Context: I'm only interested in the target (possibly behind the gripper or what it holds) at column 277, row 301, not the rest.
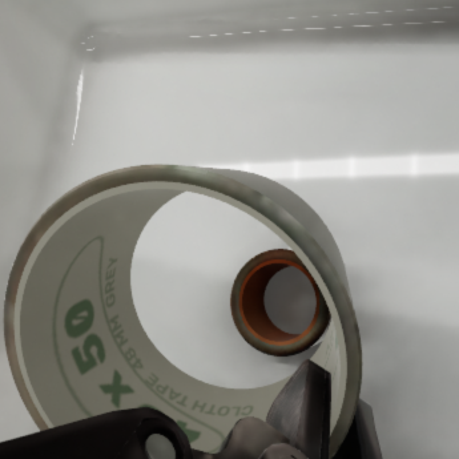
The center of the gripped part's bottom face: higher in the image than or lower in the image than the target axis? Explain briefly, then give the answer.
Leading end at (229, 292), target at (277, 301)
Gap along the axis ≈ 31.5 mm
Pushed straight on, it lands at (265, 290)
Its miss has a component of 11.2 px toward the top of the picture
Scale that way ≈ 2.28 px/mm
Offset = 11.2 / 2.28 = 4.9 mm
Answer: Higher

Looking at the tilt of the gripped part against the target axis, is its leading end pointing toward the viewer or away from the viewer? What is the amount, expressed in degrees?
13° away

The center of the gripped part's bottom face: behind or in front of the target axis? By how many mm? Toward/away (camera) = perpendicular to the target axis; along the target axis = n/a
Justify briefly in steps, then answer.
Leading end at (229, 292), target at (277, 301)
Gap along the axis ≈ 31.5 mm
Pushed straight on, it lands at (265, 290)
Its miss has a component of 11.7 px away from the viewer
Scale that way ≈ 2.07 px/mm
Offset = 11.7 / 2.07 = 5.7 mm
Answer: 5.7 mm behind

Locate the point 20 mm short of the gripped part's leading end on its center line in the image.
(212, 313)

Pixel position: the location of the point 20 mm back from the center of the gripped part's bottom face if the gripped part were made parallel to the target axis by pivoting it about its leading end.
(197, 293)
